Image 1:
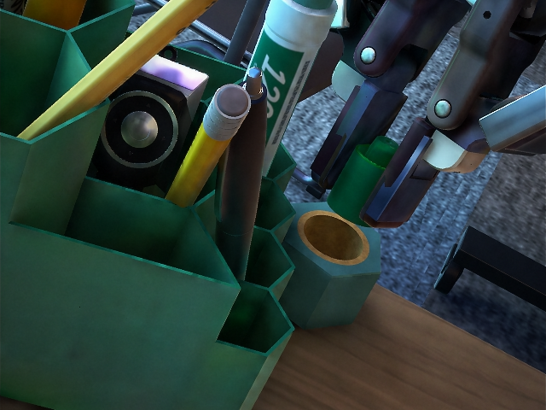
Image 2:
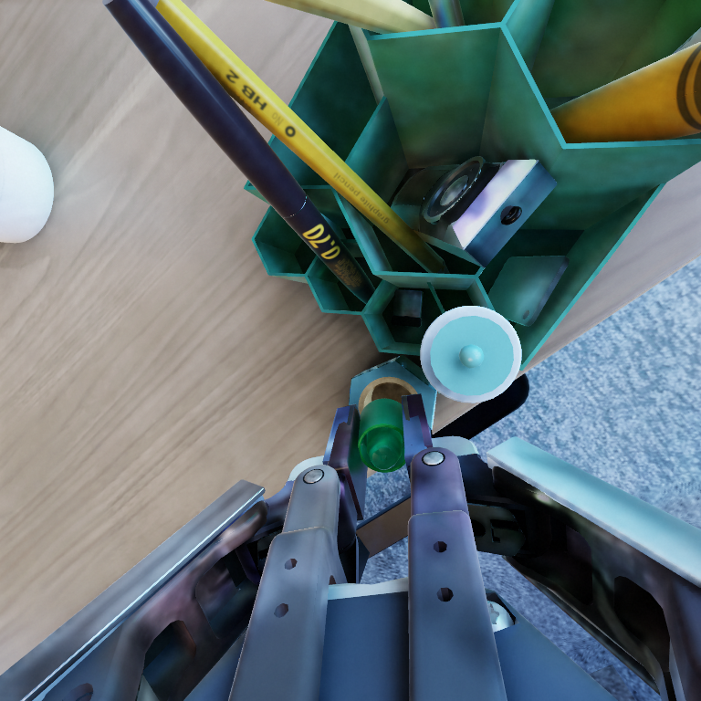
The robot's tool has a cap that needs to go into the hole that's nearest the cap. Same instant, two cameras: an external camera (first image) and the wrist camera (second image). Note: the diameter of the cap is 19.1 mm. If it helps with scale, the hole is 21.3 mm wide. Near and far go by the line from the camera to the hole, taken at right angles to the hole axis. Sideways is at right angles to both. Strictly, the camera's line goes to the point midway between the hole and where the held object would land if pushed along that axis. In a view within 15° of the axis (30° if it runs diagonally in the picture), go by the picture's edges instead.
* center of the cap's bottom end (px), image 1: (352, 211)
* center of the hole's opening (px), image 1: (333, 237)
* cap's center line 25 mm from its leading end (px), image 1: (386, 146)
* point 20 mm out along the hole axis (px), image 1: (357, 192)
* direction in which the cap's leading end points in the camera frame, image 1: [-0.40, 0.83, 0.39]
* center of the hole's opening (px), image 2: (389, 408)
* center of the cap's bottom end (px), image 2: (384, 422)
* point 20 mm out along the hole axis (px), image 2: (381, 420)
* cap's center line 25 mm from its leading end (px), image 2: (383, 455)
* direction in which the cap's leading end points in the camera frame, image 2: [0.09, -0.25, 0.96]
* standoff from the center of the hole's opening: 1.14 cm
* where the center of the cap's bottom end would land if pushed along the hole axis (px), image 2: (389, 415)
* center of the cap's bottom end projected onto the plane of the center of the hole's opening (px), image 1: (339, 236)
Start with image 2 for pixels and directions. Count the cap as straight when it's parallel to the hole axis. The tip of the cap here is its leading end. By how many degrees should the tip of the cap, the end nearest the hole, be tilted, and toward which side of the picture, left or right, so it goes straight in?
9° to the right
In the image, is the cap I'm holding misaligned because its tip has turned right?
No
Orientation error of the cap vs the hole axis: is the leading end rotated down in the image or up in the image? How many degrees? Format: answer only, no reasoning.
up, 10°
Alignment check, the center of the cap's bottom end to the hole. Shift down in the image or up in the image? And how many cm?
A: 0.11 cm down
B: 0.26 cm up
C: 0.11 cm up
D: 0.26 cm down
B
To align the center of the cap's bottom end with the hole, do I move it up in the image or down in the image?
up
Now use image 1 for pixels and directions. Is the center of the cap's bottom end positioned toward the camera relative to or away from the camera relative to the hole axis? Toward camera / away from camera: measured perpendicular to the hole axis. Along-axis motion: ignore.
away
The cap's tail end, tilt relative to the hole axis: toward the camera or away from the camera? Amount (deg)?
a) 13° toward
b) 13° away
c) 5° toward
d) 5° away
b
